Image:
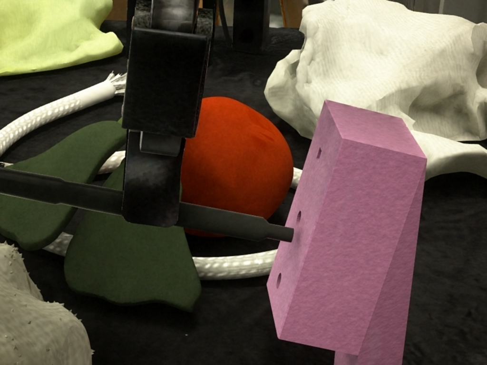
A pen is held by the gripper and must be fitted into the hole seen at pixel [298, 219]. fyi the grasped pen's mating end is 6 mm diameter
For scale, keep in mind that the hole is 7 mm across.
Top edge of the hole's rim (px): (300, 210)
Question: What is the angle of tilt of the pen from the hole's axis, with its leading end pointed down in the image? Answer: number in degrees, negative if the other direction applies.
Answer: -2
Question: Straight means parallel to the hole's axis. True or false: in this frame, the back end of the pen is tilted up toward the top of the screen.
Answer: False
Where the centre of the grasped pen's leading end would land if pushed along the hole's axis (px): (298, 236)
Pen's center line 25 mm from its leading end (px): (232, 224)
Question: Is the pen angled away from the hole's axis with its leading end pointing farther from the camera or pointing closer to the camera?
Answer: Closer
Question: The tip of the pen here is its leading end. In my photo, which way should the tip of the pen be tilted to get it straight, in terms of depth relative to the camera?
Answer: Away from the camera
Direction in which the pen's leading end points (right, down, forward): [0.98, 0.19, 0.11]
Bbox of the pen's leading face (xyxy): [290, 228, 294, 242]
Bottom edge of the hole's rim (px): (296, 227)
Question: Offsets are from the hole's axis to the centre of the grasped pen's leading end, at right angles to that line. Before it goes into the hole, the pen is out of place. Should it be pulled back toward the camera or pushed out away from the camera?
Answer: Pushed out
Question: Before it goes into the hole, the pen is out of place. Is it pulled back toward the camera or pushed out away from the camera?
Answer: Pulled back
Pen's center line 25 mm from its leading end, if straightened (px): (233, 222)
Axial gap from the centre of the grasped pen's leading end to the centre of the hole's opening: 3 mm
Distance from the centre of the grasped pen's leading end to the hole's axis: 10 mm
